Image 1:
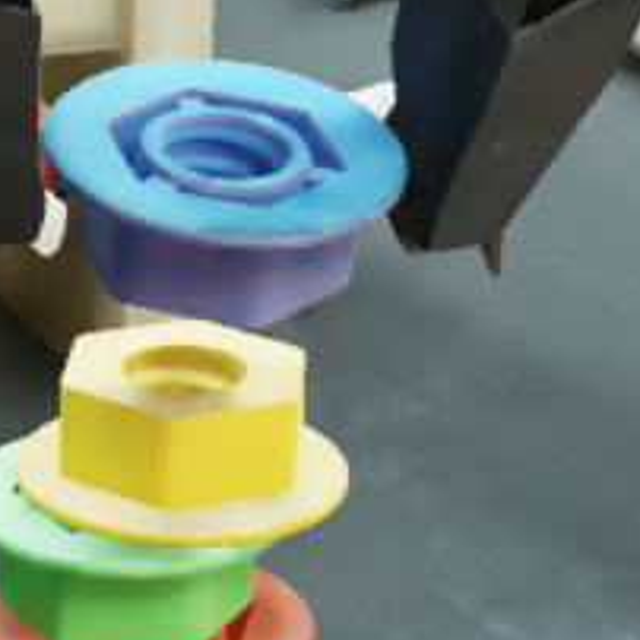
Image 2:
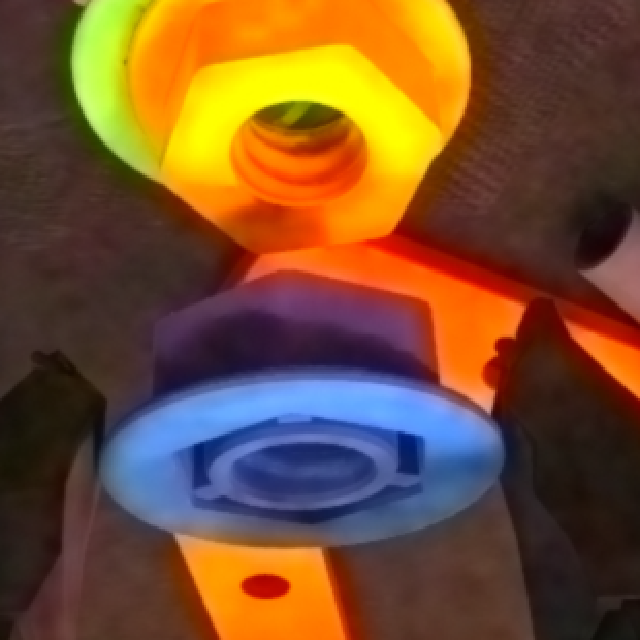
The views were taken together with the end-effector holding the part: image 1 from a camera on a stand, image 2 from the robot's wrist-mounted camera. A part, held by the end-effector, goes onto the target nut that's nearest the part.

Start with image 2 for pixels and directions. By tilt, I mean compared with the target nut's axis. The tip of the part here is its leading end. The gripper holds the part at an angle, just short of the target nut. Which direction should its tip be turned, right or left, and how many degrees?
Right, 2 degrees
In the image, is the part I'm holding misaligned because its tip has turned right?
No
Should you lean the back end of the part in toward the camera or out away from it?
toward
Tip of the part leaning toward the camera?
Yes
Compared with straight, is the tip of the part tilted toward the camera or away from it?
The tip is tilted 11° toward the camera.
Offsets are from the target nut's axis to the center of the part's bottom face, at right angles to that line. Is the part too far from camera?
Yes
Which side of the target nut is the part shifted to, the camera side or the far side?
The far side, 10 mm.
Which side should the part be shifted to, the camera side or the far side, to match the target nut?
The camera side, 10 mm.
